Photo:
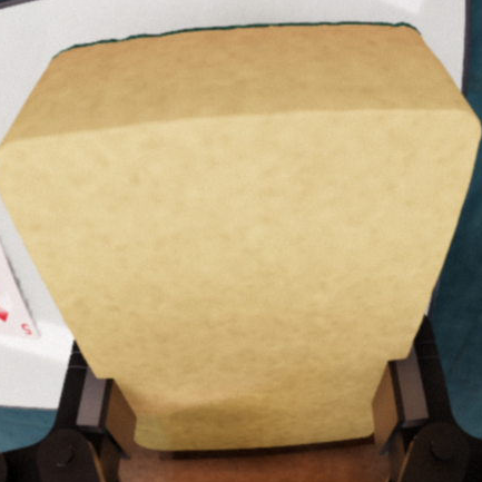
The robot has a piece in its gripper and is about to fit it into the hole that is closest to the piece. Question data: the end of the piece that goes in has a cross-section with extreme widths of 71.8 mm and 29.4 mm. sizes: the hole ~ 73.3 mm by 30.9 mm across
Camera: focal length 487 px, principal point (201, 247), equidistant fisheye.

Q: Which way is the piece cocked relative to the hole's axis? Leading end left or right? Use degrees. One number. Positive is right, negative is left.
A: -0.3

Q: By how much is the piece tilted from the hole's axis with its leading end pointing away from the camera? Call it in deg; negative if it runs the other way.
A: 13.0

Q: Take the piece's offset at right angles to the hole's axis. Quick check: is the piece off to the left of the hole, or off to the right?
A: It's off to the left.

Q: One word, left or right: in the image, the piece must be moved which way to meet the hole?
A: right

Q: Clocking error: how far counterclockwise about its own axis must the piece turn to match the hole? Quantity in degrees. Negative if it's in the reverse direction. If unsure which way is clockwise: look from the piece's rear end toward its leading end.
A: 1.2

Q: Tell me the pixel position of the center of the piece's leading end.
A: (257, 404)

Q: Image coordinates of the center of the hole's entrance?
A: (275, 413)

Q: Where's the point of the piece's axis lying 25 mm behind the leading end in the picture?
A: (255, 367)

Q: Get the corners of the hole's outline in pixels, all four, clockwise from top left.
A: (165, 384), (375, 367), (397, 440), (158, 460)

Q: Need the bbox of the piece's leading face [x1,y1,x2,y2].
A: [153, 359, 365, 451]

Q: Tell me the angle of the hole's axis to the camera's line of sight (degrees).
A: 36.0

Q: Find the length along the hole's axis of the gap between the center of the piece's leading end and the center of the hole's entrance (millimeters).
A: 5.2

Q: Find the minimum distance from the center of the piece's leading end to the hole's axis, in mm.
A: 5.8
